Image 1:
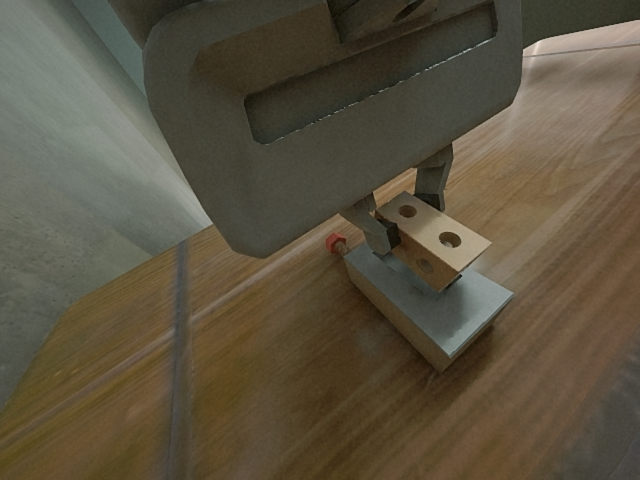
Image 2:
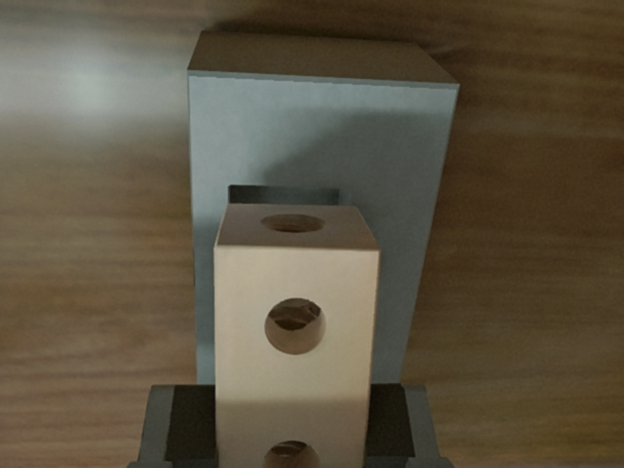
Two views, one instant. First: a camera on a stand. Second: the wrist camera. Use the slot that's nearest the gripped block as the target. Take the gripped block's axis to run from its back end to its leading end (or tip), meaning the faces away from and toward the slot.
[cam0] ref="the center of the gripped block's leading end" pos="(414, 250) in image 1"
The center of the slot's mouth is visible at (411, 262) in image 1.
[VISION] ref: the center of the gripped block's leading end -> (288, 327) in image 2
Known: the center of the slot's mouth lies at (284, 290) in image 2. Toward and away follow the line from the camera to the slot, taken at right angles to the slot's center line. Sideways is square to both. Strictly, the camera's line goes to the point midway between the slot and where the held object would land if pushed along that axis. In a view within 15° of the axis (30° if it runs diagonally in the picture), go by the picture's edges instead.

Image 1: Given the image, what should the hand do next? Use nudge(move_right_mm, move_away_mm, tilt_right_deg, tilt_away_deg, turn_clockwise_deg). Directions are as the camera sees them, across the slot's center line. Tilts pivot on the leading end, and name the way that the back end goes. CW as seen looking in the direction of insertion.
nudge(-1.6, 1.2, -11, 7, 1)
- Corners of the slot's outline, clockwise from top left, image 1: (371, 252), (396, 235), (463, 275), (433, 301)
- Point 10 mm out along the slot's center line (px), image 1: (412, 255)
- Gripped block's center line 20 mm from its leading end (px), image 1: (422, 234)
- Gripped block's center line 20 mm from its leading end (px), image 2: (291, 371)
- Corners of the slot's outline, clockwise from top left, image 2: (227, 184), (352, 188), (330, 375), (227, 376)
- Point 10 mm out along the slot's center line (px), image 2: (286, 313)
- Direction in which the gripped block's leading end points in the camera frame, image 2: [-0.07, -0.30, 0.95]
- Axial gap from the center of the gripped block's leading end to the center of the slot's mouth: 18 mm
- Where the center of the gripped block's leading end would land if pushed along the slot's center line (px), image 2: (284, 284)
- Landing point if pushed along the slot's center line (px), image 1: (413, 264)
